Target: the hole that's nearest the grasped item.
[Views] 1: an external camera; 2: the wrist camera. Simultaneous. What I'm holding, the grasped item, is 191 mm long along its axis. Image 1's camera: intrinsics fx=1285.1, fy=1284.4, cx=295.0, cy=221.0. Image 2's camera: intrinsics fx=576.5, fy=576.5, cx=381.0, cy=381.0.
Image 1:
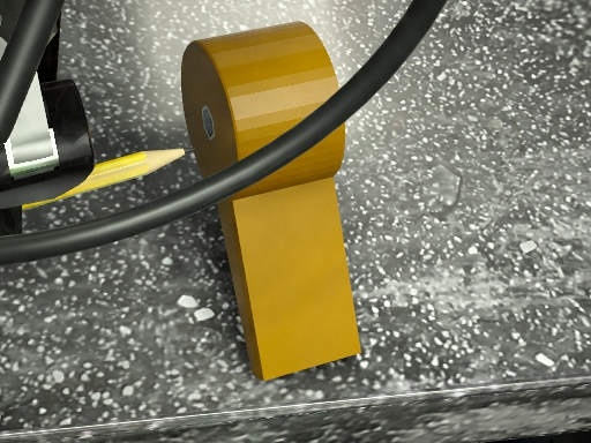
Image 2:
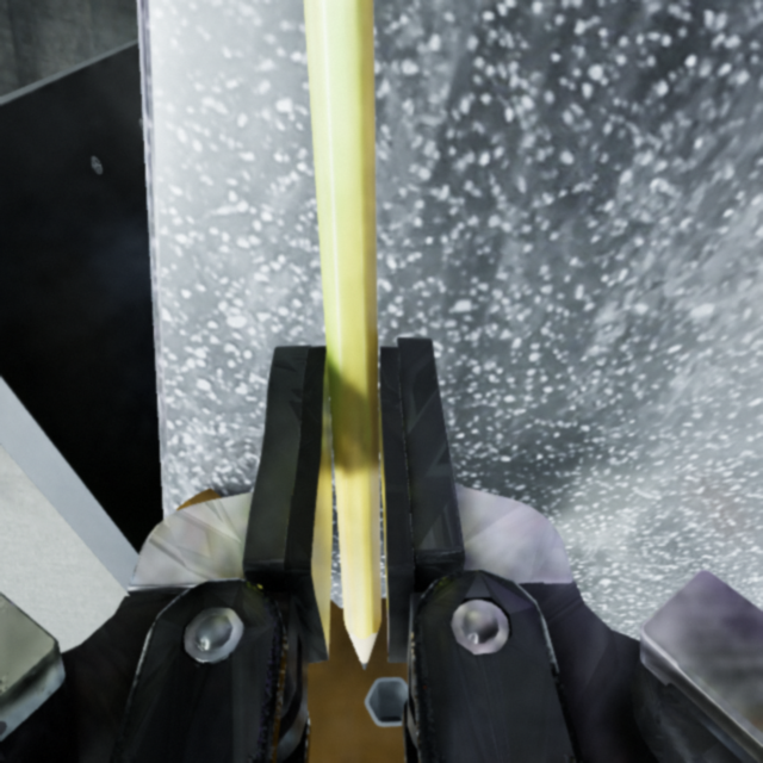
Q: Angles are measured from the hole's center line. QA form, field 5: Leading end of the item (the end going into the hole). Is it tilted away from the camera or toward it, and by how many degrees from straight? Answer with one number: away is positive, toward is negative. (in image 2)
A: -6°
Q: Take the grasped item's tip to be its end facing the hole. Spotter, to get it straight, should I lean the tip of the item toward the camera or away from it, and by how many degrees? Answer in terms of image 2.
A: Away from the camera, 6°
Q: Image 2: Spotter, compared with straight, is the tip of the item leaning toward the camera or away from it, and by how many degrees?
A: Toward the camera, 6°
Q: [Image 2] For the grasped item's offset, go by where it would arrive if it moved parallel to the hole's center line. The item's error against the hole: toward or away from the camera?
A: Away
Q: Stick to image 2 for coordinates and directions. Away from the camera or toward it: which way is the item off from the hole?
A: away
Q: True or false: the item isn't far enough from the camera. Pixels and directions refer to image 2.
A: False
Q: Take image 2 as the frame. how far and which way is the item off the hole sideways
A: 5 mm left
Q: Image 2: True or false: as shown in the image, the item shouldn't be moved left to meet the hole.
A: True
